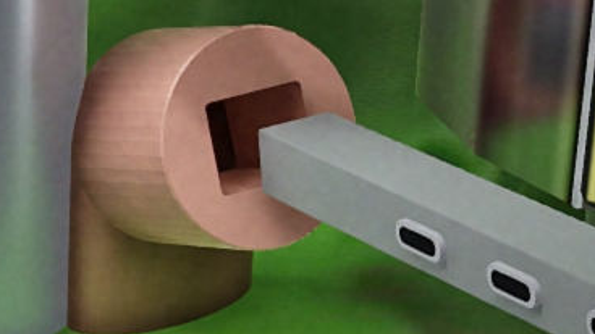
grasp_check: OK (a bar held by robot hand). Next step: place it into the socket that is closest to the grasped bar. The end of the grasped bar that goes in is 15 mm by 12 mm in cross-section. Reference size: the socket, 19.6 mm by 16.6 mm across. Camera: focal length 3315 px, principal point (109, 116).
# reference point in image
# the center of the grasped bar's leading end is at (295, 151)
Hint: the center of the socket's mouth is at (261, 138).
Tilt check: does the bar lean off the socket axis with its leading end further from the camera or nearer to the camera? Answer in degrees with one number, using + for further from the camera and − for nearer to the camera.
-2.2
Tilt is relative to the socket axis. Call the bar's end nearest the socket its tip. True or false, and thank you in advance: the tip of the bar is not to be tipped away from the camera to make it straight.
False
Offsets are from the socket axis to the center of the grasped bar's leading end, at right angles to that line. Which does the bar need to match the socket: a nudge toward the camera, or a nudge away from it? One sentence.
It needs a nudge toward the camera.
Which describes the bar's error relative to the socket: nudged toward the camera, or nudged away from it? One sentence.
It's nudged away from the camera.
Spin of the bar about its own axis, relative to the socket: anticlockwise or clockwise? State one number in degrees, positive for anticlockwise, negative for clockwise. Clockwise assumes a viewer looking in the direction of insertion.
-0.2
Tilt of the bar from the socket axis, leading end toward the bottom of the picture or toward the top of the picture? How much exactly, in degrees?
up, 12.9°
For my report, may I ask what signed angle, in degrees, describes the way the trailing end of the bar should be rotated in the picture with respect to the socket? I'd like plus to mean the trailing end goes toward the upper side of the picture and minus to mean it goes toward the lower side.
+12.9°
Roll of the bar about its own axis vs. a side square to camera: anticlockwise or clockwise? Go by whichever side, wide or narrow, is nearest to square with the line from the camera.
anticlockwise
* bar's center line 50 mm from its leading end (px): (455, 225)
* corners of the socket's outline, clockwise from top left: (204, 104), (299, 79), (317, 171), (222, 197)
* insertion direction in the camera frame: [-0.46, -0.01, 0.89]
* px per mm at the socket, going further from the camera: 5.0
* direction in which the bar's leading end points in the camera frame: [-0.47, -0.23, 0.85]
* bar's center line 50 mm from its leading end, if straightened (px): (452, 156)
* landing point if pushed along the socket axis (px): (288, 151)
